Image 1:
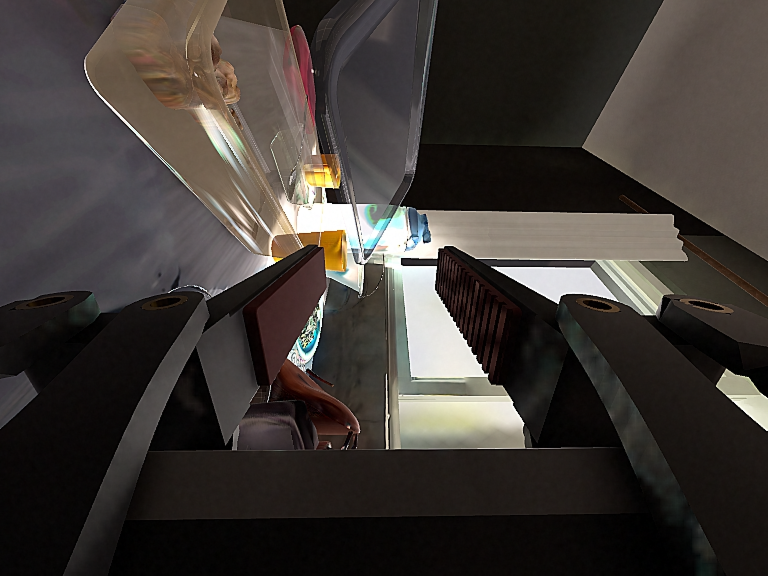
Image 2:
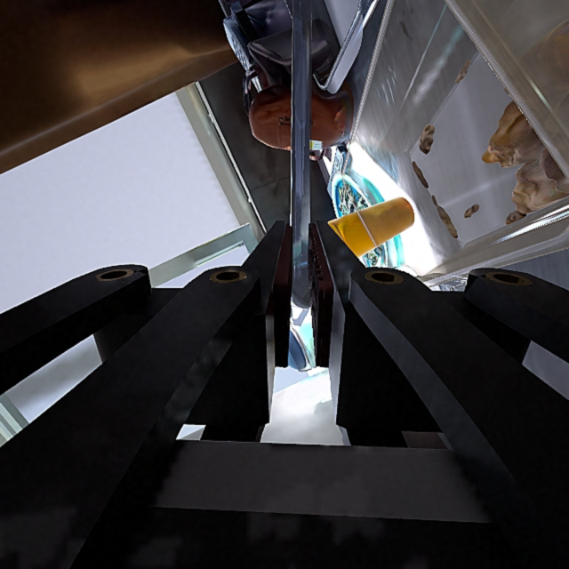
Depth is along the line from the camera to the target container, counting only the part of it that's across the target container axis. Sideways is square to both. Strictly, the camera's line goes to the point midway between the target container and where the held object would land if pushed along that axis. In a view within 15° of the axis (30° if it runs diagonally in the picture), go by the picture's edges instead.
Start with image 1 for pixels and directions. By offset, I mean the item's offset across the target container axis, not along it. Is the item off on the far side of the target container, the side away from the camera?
No
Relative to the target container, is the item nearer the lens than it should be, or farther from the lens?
Nearer
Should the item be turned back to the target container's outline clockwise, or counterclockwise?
clockwise
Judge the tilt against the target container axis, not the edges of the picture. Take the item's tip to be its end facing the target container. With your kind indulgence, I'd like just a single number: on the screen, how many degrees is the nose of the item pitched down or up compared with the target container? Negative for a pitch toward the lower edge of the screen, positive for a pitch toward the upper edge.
+16°
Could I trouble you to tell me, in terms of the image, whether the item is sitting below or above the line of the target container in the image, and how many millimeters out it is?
Above, 3 mm
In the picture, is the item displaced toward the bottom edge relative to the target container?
No
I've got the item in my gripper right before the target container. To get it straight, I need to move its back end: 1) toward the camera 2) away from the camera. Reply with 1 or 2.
2
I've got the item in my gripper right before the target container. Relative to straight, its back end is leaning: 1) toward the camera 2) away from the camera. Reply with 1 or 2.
1
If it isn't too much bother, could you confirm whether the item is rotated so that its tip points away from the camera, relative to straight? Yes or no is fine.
Yes
